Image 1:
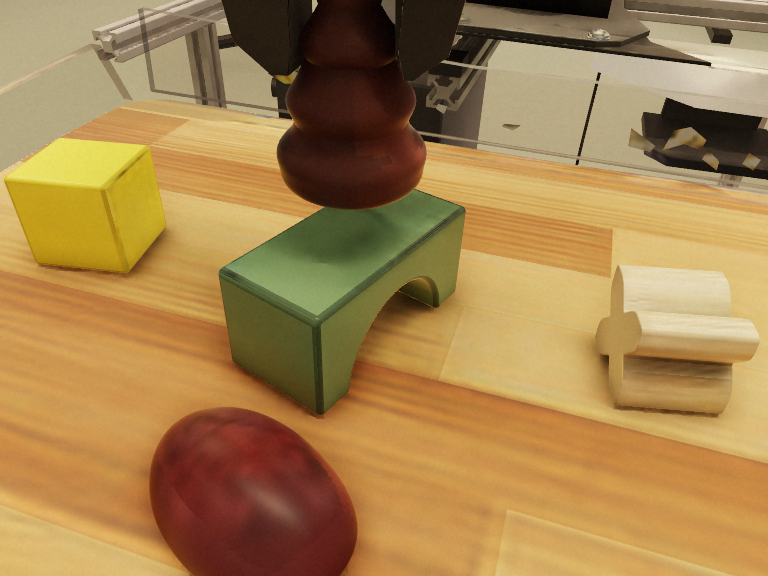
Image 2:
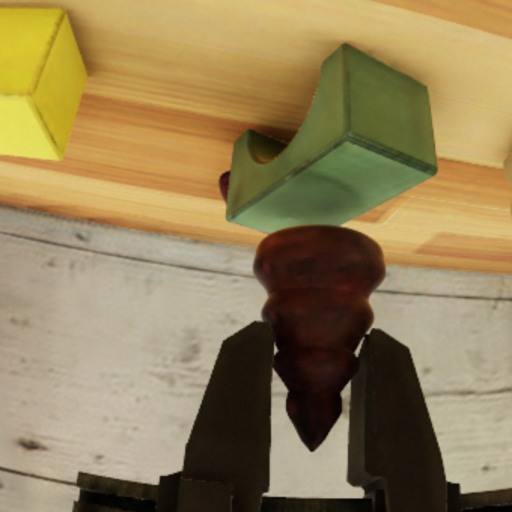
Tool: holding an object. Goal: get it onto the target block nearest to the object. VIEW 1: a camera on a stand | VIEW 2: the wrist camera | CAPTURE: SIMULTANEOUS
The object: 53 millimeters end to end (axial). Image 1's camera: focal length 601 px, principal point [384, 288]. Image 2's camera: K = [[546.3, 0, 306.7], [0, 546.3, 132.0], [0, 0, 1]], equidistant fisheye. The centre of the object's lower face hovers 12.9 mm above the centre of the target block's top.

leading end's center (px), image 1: [352, 182]
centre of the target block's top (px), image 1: [353, 234]
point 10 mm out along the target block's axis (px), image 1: [352, 197]
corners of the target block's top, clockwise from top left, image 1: [214, 268], [378, 172], [469, 205], [316, 323]
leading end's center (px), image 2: [320, 243]
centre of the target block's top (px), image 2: [321, 201]
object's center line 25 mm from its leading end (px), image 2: [316, 338]
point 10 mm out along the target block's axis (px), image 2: [321, 235]
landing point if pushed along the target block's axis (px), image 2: [321, 198]
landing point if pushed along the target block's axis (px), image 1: [352, 229]
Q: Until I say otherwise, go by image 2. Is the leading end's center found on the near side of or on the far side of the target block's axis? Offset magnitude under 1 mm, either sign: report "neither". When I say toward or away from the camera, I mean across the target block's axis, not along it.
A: near side
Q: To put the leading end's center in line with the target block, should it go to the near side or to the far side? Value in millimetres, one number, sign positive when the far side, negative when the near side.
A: 2.2
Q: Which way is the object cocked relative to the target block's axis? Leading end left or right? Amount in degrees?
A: 1° right
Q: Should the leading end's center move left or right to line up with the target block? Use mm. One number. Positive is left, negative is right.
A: -0.2
